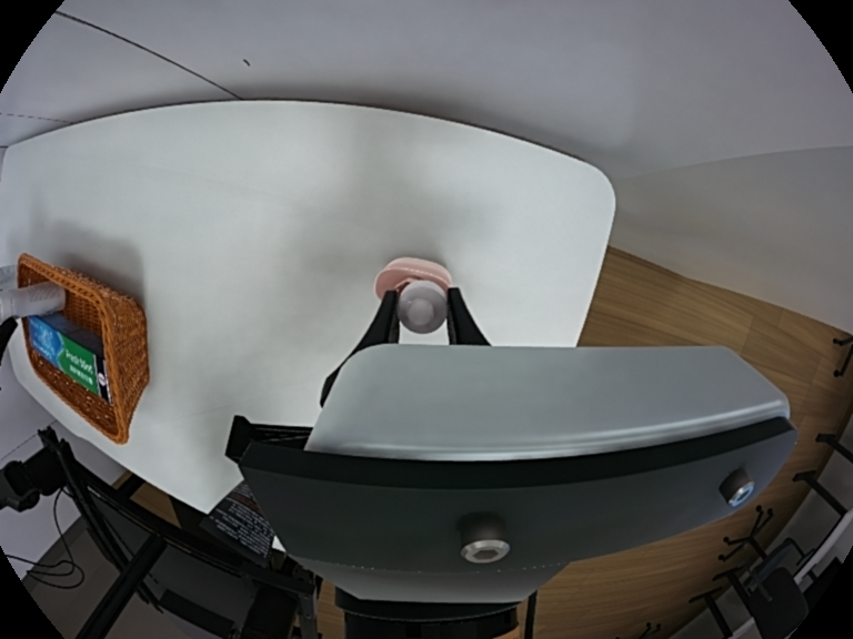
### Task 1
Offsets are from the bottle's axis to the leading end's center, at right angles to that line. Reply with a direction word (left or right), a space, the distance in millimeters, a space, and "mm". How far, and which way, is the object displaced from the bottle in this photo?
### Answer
right 7.6 mm

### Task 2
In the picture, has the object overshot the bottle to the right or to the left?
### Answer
It has overshot to the right.

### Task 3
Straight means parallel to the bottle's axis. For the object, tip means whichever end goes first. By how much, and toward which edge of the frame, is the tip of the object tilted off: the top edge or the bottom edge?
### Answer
6° toward the top edge

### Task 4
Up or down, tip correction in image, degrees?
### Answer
Down 6°

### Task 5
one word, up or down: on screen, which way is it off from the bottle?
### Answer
down

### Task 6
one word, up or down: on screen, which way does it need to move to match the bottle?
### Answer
up
